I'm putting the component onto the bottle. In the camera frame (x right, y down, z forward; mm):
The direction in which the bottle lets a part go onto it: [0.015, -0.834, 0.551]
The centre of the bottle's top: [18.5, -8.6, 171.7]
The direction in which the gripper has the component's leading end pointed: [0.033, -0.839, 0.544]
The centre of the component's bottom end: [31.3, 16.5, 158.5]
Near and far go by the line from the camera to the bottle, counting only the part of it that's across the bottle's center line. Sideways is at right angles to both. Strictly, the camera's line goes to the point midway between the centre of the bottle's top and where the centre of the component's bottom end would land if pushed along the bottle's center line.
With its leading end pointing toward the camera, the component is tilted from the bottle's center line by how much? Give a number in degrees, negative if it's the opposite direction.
0
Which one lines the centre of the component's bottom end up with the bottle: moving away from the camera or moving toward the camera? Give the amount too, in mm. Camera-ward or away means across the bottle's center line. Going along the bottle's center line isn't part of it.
Toward, 5 mm
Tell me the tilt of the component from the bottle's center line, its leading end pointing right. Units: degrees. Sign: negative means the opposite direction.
1
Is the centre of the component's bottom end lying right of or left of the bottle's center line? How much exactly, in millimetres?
Right, 12 mm
